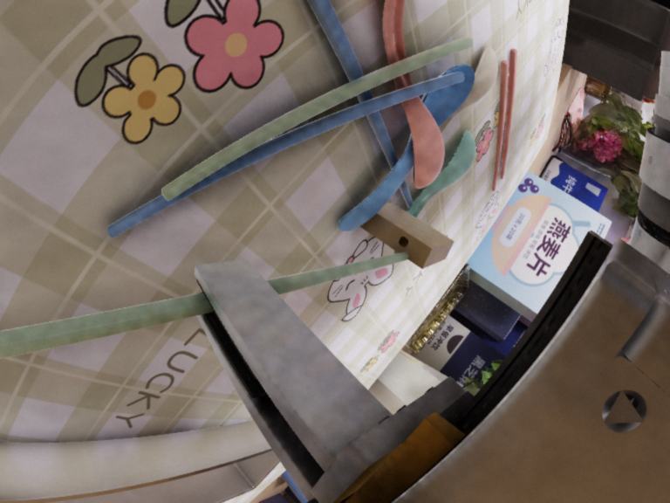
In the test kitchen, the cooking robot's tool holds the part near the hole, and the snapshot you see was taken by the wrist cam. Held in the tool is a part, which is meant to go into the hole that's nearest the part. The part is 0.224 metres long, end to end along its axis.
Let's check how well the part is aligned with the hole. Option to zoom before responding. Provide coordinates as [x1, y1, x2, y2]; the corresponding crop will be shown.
[350, 190, 450, 290]
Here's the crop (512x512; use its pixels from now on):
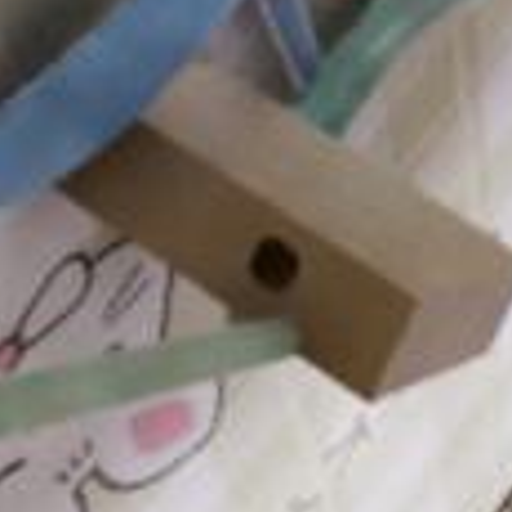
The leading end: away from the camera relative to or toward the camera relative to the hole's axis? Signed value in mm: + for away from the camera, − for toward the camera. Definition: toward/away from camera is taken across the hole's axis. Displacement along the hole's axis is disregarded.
-0.1
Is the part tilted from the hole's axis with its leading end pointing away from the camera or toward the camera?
toward
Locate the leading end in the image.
(285, 337)
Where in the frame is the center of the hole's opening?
(274, 264)
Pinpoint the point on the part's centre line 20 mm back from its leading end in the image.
(192, 360)
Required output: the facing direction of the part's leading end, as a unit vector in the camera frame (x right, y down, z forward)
[0.70, -0.12, 0.71]
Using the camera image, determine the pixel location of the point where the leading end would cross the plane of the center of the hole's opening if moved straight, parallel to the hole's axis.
(294, 334)
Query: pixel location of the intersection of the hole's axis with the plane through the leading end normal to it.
(265, 267)
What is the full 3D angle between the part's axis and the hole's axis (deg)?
4 degrees
